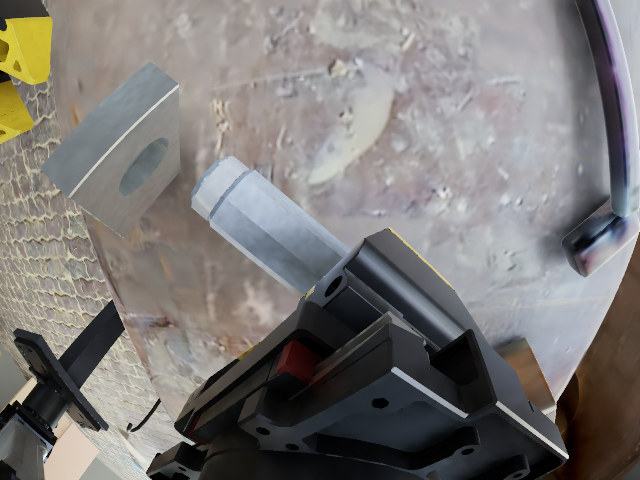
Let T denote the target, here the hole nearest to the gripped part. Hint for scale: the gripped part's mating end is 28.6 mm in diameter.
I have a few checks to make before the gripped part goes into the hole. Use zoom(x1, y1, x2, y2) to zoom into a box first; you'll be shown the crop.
zoom(40, 0, 390, 350)
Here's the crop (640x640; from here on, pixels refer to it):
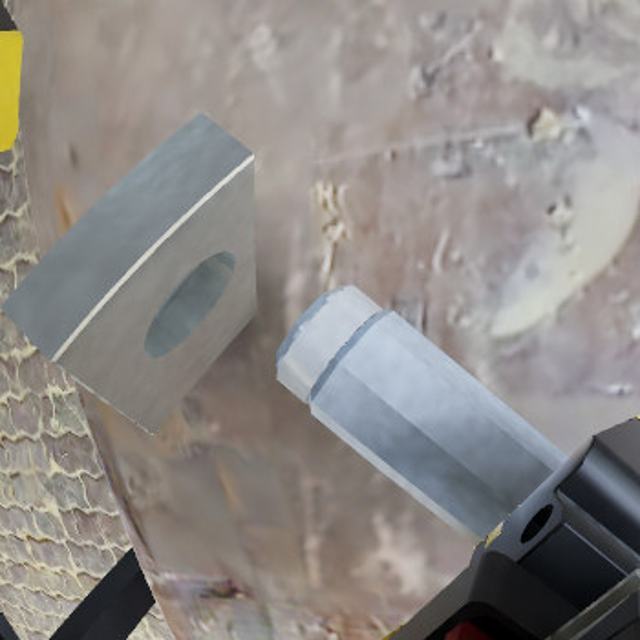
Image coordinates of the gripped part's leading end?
(307, 325)
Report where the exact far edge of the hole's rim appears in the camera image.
(207, 315)
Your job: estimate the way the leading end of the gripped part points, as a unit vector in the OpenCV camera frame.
[-0.76, -0.63, -0.17]
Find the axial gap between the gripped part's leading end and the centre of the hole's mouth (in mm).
27.0 mm
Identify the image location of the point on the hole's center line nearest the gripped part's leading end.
(269, 373)
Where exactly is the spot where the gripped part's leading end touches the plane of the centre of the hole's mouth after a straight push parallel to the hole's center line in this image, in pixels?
(227, 258)
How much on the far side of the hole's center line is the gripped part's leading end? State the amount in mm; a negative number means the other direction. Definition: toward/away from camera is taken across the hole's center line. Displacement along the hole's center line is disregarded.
-1.2
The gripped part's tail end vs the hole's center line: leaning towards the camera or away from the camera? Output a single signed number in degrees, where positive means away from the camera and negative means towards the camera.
-3.6
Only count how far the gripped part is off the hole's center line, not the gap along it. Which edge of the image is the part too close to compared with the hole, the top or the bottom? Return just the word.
top
